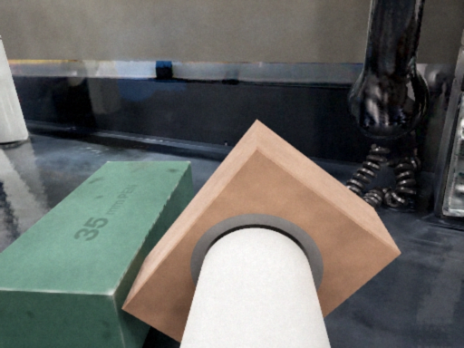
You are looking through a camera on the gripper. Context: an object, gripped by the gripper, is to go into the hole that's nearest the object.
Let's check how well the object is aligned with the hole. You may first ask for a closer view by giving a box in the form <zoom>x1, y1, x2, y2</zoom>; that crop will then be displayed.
<zoom>160, 128, 380, 348</zoom>
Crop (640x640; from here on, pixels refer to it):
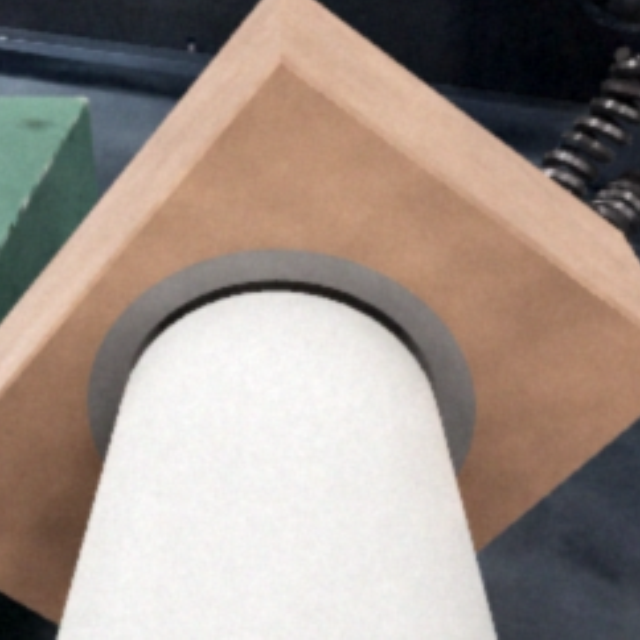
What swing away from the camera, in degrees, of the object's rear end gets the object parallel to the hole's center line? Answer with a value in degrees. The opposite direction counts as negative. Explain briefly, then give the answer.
If it were straight, the object would be seen about 40° from end-on
It's seen about 34° from end-on
Its rear end leans 40 - 34 = 6° closer to the camera, so its leading end points farther from the camera
Answer: 6
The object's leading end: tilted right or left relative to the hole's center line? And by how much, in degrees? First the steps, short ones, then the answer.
Leading end at (277,431)
20 mm back along its center line: (277,528)
If it were straight, that would be at (276,542)
The difference has a component of 0.2 px right
At about 8.45 px/mm, that's 0.2 / 8.45 = 0.0 mm
Its rear end leans asin(0.0 / 20) = 0° that way
Answer: 0°
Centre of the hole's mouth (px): (278,416)
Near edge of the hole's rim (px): (280,280)
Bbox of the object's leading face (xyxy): [120, 288, 438, 562]
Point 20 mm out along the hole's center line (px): (277,523)
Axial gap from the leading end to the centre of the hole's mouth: 2.5 mm
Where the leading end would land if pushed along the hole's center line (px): (277,419)
